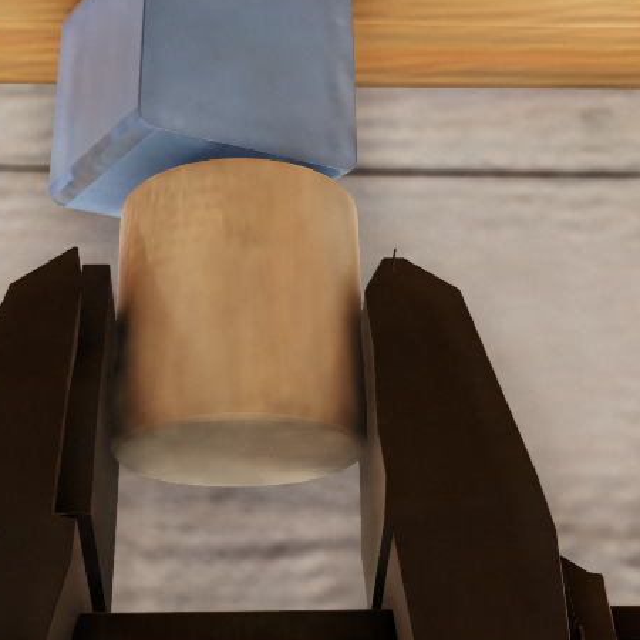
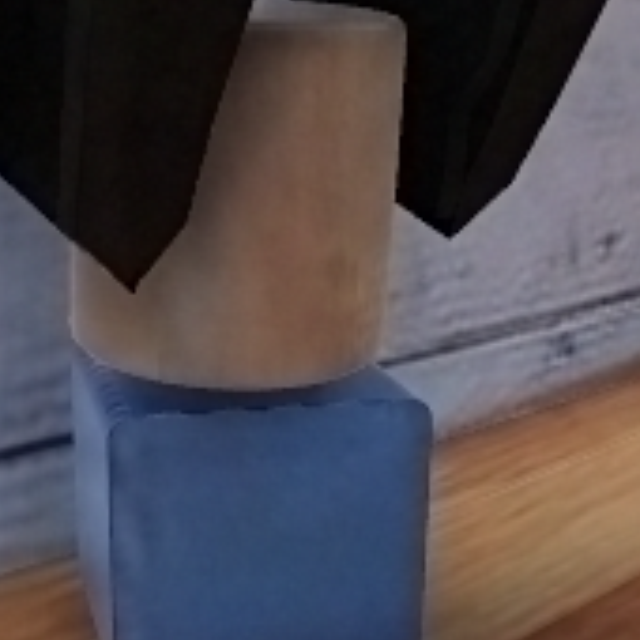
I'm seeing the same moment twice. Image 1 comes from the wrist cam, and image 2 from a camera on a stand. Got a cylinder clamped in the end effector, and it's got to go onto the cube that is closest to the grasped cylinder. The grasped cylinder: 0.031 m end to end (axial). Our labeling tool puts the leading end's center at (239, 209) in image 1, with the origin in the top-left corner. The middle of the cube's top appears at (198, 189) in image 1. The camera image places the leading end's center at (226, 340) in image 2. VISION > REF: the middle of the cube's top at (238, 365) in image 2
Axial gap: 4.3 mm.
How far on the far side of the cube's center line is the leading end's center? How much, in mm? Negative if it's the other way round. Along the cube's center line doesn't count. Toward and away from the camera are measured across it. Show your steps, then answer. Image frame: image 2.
Image 2: leading end at (226, 340), cube at (238, 365)
Image 1: leading end at (239, 209), cube at (198, 189)
Let g be the gap along the axis, d the offset away from image 2's camera, and s the offset to the right in image 2
s ≈ -1.1 mm
In image 2 it looks 2.3 mm out along the axis: 0.97 g + 0.26 d = 2.3
In image 1 it looks 5.1 mm across the axis (right is positive): -0.62 d - 0.78 s = 5.1
Solving: g = 4.2 mm, d = -6.8 mm
Answer: -6.8
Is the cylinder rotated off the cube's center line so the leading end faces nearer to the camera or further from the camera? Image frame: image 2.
further
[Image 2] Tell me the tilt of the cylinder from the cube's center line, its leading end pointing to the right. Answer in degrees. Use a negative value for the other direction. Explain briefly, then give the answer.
Leading end at (226, 340)
20 mm back along its center line: (236, 125)
If it were straight, that would be at (227, 123)
The difference has a component of 9.5 px to the right
At about 11.22 px/mm, that's 9.5 / 11.22 = 0.8 mm
Its tail end leans asin(0.8 / 20) = 2° that way, so its leading end points to the left
Answer: -2
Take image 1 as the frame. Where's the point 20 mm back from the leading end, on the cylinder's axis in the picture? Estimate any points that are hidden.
(239, 365)
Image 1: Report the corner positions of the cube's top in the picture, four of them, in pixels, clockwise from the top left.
(48, 204), (140, 124), (357, 173), (245, 242)
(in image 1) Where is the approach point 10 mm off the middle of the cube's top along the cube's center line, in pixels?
(196, 264)
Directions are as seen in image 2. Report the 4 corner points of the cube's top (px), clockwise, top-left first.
(73, 337), (338, 324), (431, 397), (109, 418)
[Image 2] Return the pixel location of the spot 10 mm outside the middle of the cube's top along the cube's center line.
(238, 265)
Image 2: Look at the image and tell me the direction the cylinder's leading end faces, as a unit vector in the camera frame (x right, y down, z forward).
[-0.05, 0.96, 0.28]
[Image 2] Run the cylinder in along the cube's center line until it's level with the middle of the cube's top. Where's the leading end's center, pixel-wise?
(226, 384)
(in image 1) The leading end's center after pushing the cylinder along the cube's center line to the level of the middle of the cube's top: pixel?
(240, 177)
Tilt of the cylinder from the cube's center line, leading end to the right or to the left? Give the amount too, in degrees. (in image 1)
1° left
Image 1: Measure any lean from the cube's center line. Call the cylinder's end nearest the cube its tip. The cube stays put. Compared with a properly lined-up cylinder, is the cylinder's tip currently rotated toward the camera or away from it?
The tip is rotated 5° away from the camera.
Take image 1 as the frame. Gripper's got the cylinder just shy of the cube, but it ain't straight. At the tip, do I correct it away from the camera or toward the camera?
Toward
